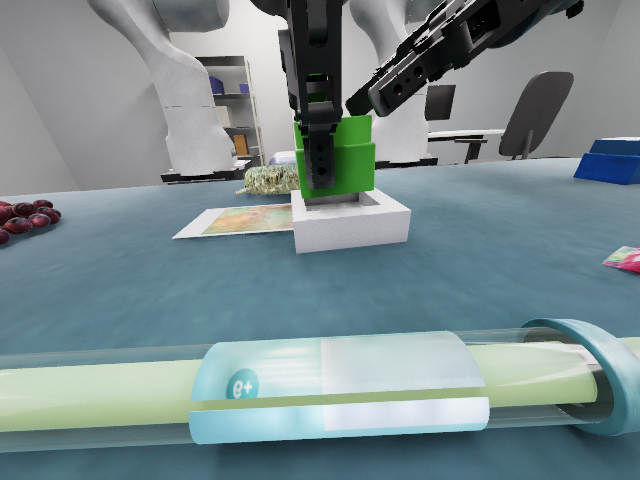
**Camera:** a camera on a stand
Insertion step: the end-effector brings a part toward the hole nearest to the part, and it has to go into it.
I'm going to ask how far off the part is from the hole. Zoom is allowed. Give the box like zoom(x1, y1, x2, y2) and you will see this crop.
zoom(270, 110, 430, 270)
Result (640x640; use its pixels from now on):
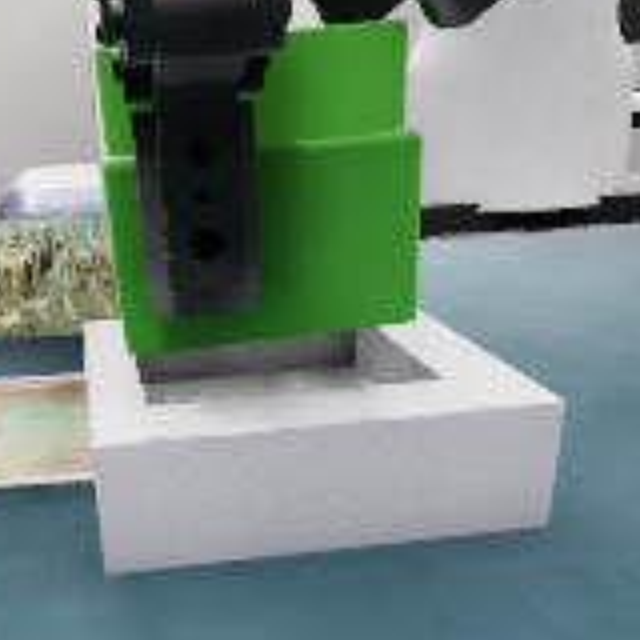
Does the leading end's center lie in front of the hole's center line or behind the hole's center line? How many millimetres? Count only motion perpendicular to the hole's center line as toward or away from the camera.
Can't tell exactly from this view: probably between 3.0 mm in front and 12.0 mm behind. I'd look again from closer, or from another side.
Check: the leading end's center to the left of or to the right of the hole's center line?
Left
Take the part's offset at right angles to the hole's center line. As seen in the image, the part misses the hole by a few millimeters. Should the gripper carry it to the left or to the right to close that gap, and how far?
To the right, 4.2 mm
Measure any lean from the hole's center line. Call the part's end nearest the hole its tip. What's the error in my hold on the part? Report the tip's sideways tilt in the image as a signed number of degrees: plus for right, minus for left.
2°
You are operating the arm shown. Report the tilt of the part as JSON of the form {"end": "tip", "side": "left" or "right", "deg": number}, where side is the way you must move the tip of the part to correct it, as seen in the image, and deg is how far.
{"end": "tip", "side": "left", "deg": 2}
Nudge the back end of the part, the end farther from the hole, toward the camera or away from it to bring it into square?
Away from it
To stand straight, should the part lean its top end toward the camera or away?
away
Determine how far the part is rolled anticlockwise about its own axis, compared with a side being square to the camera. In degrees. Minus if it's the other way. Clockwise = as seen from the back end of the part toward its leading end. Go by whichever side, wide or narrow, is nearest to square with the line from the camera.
+9
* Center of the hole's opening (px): (267, 352)
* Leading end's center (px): (249, 302)
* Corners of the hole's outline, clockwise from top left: (127, 330), (356, 311), (445, 379), (146, 407)
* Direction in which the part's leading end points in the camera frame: [0.08, 0.87, 0.48]
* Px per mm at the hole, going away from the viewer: 1.1
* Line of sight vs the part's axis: 75°
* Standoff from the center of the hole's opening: 12.4 mm
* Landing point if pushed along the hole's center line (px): (250, 352)
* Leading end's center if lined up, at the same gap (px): (266, 302)
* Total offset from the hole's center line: 4.3 mm
